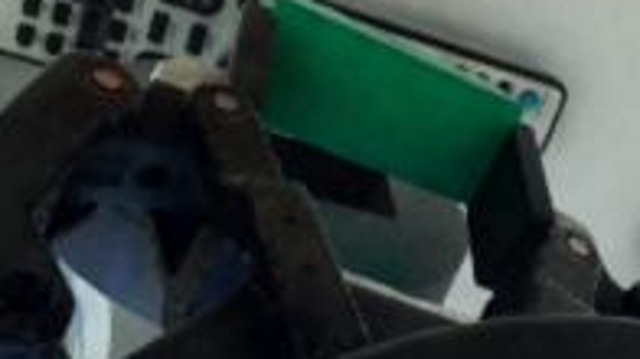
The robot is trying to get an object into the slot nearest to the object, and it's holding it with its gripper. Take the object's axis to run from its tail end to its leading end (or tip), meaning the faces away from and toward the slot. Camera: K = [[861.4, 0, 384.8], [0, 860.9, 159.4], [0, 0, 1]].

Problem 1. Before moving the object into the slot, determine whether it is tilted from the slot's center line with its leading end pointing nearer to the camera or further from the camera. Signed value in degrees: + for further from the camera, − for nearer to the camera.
-10
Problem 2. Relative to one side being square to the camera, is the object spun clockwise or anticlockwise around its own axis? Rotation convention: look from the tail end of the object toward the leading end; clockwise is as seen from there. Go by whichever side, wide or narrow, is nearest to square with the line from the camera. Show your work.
Across its leading end, its midline runs from (226, 98) to (458, 192)
Square to the camera, that would run from (230, 92) to (463, 202)
So it's rolled about 14° anticlockwise
So: Anticlockwise
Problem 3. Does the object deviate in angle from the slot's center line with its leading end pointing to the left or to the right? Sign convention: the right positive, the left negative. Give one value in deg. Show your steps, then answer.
Leading end at (347, 147)
20 mm back along its center line: (384, 70)
If it were straight, that would be at (378, 71)
The difference has a component of 5.4 px to the right
At about 4.4 px/mm, that's 5.4 / 4.4 = 1.2 mm
Its tail end leans asin(1.2 / 20) = 3° that way, so its leading end points to the left
So: -3
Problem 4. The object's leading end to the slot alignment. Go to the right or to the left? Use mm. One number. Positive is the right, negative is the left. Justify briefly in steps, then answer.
Leading end at (347, 147), slot at (272, 157)
Gap along the axis ≈ 13.3 mm
Pushed straight in, it lands at (328, 195)
Its miss has a component of 66.2 px to the right
Scale that way ≈ 4.12 px/mm
Offset = 66.2 / 4.12 = 16.1 mm
So: -16.1
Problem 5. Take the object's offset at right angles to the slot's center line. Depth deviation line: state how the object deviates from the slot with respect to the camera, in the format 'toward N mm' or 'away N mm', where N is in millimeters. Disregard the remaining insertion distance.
toward 8.9 mm
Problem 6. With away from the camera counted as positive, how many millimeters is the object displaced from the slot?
-8.9 mm
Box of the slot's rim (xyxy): [134, 95, 399, 221]
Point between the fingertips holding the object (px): (377, 86)
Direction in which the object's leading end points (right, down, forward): [-0.43, 0.88, 0.21]
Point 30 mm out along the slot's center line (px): (312, 48)
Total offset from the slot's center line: 18.4 mm
